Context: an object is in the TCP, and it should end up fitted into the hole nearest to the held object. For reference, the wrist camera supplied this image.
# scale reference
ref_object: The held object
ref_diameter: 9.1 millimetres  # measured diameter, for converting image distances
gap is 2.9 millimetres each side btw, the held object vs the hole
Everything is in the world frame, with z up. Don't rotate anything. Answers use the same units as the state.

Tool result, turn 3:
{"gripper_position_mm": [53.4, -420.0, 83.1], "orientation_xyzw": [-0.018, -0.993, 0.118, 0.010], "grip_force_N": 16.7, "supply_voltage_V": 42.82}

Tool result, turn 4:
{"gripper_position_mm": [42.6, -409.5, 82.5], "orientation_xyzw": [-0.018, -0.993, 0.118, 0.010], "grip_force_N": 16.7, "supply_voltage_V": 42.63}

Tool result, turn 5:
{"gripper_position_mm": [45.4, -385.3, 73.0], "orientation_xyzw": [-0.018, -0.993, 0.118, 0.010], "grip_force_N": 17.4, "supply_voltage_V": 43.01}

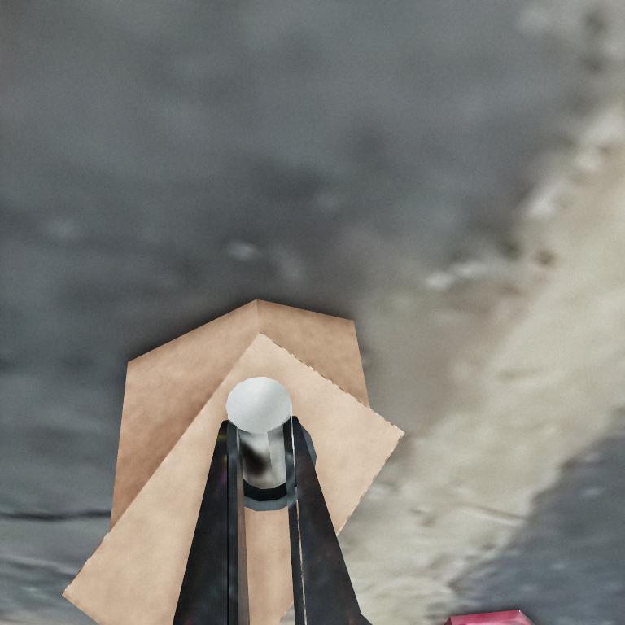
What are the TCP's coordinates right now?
[45.4, -385.3, 73.0]
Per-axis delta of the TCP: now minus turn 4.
[2.8, 24.2, -9.5]
